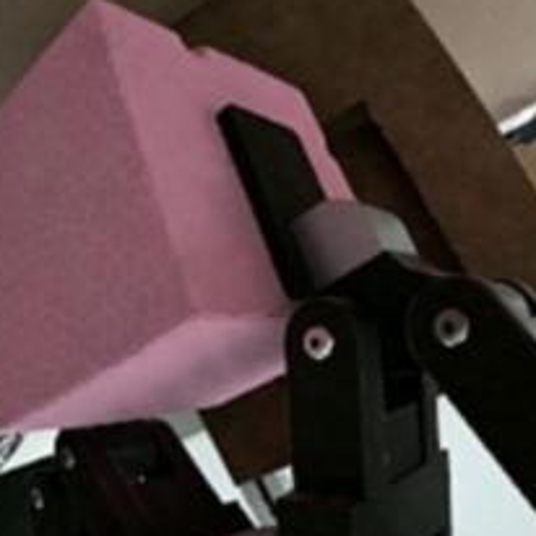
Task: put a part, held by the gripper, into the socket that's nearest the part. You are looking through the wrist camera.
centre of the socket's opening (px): (323, 244)
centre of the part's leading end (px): (257, 253)
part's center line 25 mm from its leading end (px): (187, 247)
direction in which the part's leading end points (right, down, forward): [0.58, 0.18, 0.79]
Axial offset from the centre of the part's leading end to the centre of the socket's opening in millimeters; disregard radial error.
Hard to tell from nearly end-on: roughly 18 to 35 mm. A side view would help.
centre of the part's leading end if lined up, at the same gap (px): (305, 240)
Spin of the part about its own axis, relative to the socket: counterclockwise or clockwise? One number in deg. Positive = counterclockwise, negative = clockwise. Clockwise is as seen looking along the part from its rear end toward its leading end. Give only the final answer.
-1
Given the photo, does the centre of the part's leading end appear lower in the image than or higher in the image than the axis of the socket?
lower
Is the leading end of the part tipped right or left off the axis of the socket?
right
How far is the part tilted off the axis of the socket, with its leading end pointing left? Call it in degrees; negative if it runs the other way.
-19
